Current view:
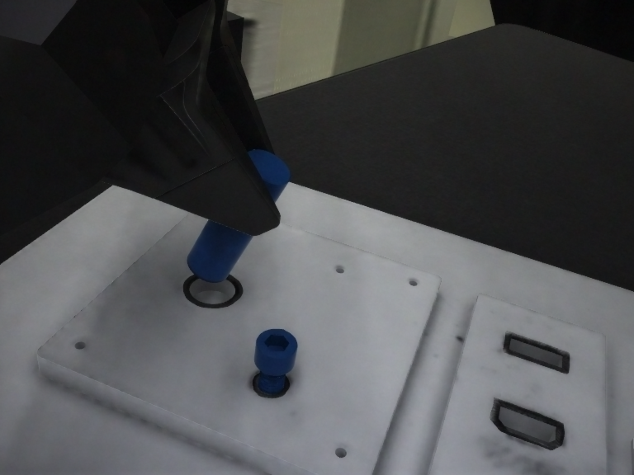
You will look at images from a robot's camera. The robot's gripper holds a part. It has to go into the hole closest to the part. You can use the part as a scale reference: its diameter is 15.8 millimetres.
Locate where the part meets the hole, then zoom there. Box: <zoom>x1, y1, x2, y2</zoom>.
<zoom>100, 100, 390, 390</zoom>
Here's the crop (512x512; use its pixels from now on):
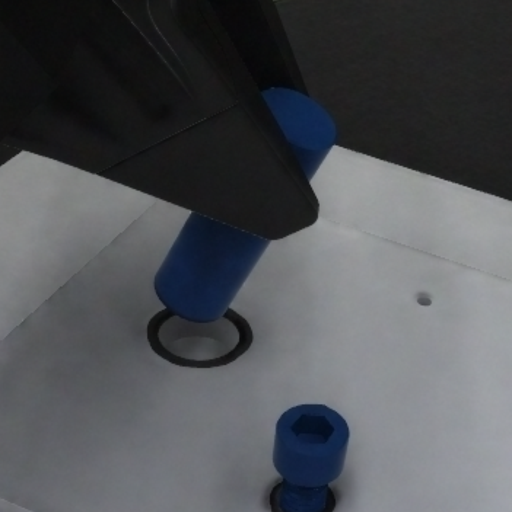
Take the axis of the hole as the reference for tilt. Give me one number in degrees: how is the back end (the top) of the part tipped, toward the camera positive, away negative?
+8°
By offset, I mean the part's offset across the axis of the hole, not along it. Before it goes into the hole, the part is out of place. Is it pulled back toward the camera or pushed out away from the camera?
Pulled back
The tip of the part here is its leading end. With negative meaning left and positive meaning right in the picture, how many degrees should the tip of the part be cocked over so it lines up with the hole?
20°
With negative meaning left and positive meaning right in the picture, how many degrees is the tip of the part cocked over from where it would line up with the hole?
-20°
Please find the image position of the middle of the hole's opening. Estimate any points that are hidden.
(199,333)
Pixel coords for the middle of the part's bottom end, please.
(190,293)
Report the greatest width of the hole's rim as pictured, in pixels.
82 px
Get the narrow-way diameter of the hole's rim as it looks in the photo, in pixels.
52 px
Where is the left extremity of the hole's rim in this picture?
(157,331)
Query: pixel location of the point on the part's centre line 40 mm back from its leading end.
(275,154)
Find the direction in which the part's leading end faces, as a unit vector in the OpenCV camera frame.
[-0.48, 0.66, 0.57]
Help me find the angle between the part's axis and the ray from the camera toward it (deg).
47°
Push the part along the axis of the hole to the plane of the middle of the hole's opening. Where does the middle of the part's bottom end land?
(187,342)
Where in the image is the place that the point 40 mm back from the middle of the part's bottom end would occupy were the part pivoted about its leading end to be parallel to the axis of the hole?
(199,120)
